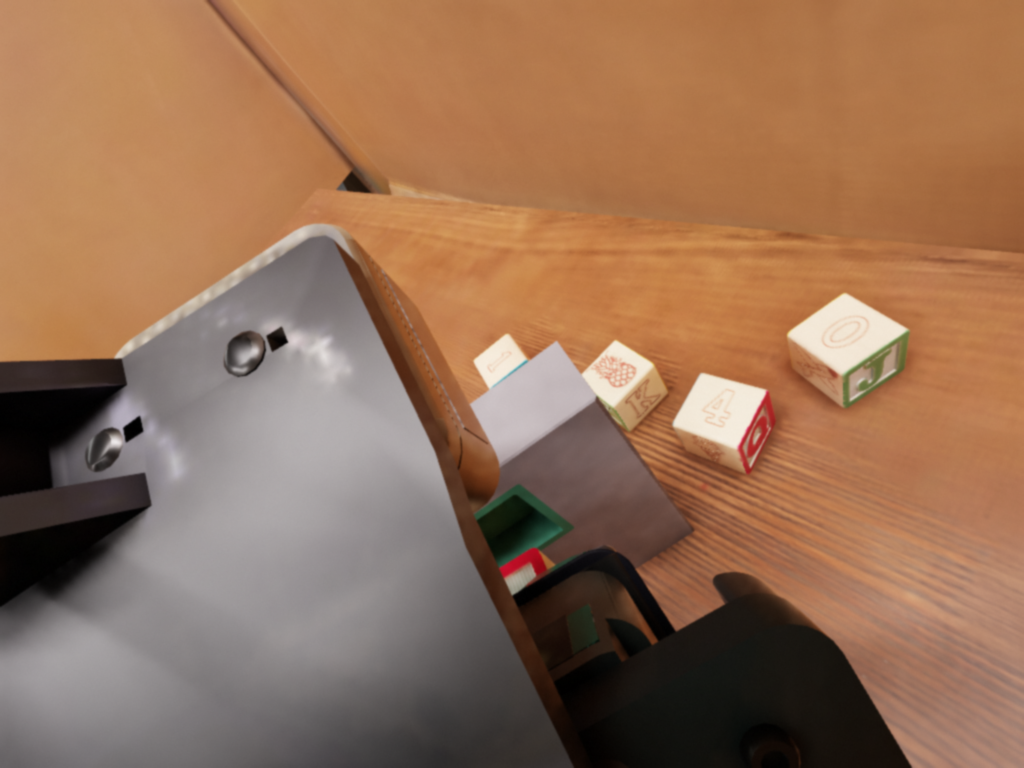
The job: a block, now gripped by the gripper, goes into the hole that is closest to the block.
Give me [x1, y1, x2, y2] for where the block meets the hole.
[350, 430, 620, 700]
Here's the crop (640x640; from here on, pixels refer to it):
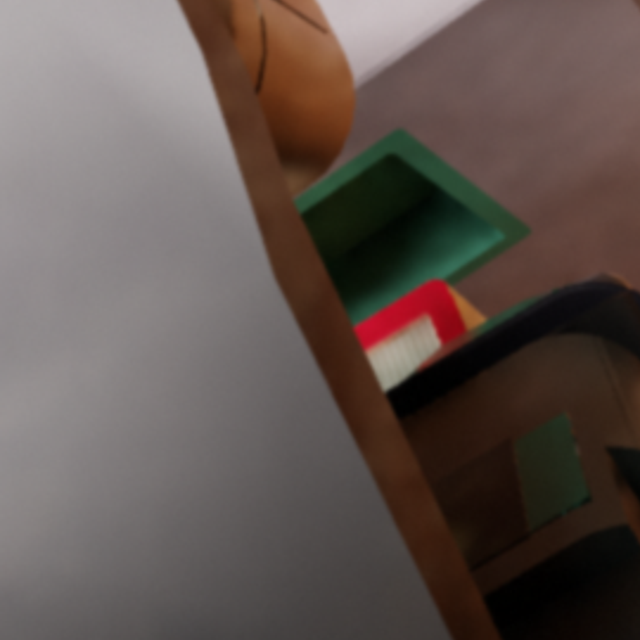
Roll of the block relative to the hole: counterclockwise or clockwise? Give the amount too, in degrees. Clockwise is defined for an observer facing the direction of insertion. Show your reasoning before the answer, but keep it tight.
Across its leading end, its midline runs from (305, 425) to (486, 313)
Matched to the hole, that would run from (309, 427) to (482, 310)
So it's rolled about 4° clockwise
Answer: clockwise, 4°
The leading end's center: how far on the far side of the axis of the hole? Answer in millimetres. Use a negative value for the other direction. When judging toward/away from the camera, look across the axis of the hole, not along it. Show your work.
Leading end at (395, 369), hole at (353, 264)
Gap along the axis ≈ 15.2 mm
Pushed straight in, it lands at (358, 273)
Its miss has a component of 9.5 px away from the camera
Scale that way ≈ 3.46 px/mm
Offset = 9.5 / 3.46 = 2.7 mm
Answer: 2.7
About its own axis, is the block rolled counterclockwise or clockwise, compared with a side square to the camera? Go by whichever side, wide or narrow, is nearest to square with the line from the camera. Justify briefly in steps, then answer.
Across its leading end, its midline runs from (305, 425) to (486, 313)
Square to the camera, that would run from (293, 413) to (494, 326)
So it's rolled about 17° counterclockwise
Answer: counterclockwise
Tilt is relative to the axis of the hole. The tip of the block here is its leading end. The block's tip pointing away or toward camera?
away
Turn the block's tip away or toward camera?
toward
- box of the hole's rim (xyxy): [180, 151, 506, 359]
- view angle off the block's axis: 63°
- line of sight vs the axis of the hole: 61°
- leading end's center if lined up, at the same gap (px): (390, 362)
